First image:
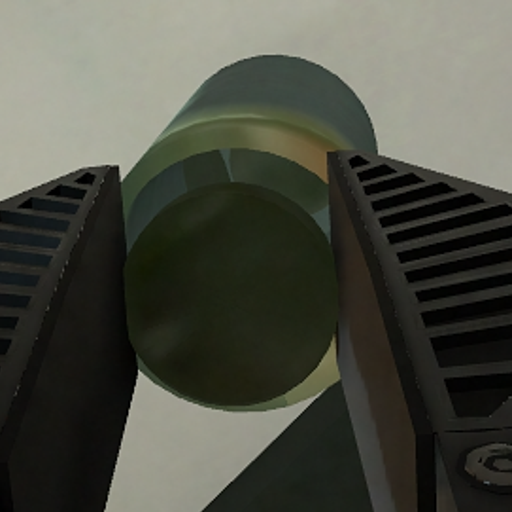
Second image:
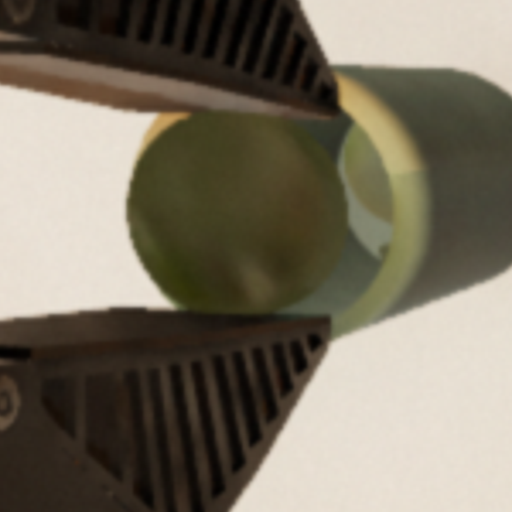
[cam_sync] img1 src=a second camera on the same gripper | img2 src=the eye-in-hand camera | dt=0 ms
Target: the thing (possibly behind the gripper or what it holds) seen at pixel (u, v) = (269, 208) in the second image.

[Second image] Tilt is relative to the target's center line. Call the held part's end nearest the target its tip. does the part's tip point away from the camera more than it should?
no
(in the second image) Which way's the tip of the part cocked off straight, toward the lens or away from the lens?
Toward
